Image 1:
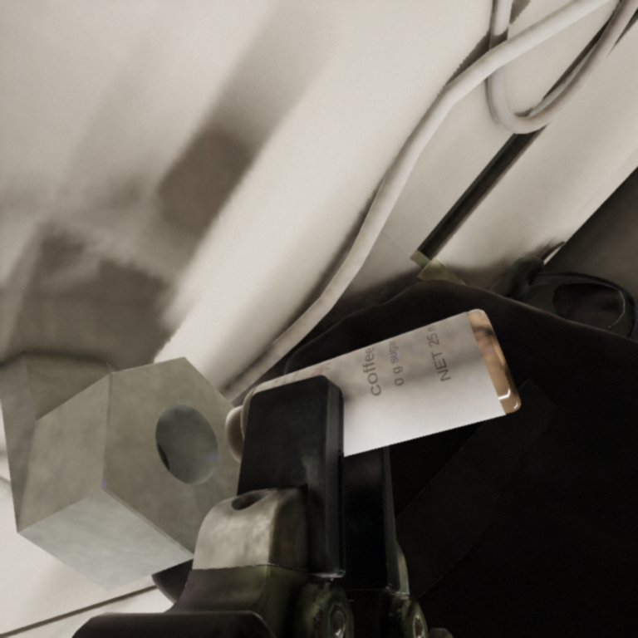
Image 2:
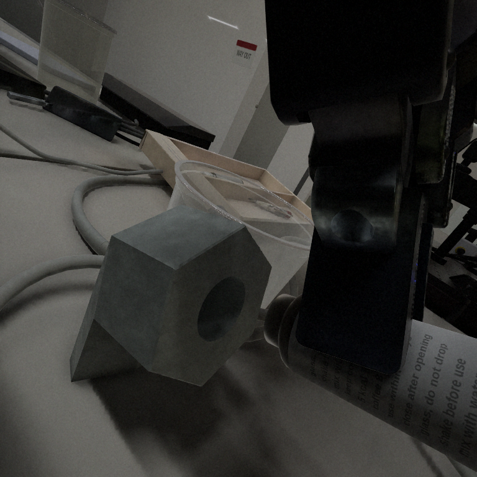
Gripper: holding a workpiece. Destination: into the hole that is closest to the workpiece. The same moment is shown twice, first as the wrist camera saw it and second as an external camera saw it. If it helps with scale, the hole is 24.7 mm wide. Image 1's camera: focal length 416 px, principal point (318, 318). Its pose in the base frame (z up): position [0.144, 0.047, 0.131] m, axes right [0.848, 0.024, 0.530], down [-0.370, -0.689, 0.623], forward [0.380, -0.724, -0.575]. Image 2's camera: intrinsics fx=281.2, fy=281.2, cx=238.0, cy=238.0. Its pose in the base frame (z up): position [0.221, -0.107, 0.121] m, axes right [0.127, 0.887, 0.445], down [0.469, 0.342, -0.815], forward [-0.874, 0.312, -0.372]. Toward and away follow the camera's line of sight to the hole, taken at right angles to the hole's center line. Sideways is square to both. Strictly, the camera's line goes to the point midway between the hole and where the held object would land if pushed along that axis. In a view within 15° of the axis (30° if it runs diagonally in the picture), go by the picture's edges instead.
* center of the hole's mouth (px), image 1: (189, 442)
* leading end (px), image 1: (243, 435)
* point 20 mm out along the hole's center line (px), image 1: (238, 417)
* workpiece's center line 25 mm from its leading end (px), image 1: (323, 411)
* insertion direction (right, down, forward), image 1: [-0.82, 0.47, 0.33]
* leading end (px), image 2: (279, 318)
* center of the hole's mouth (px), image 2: (223, 308)
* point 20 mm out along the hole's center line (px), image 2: (269, 335)
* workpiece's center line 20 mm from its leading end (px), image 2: (341, 344)
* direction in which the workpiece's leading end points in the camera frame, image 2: [-0.73, -0.16, 0.66]
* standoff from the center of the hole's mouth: 21 mm
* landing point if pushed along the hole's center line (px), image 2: (228, 292)
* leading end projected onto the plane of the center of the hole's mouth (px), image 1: (188, 462)
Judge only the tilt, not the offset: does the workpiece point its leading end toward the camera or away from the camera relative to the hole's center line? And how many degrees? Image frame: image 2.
7 degrees away
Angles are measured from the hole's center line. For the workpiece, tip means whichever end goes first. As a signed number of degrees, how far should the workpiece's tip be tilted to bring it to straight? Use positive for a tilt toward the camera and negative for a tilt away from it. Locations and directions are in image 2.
+7°
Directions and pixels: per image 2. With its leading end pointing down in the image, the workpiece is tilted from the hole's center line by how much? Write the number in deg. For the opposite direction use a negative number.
4
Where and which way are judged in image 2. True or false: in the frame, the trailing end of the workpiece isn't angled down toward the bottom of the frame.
True
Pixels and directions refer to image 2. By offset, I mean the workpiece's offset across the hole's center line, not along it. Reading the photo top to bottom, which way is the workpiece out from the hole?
Toward the top
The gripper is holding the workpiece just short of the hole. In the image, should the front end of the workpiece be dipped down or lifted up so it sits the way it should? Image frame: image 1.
down
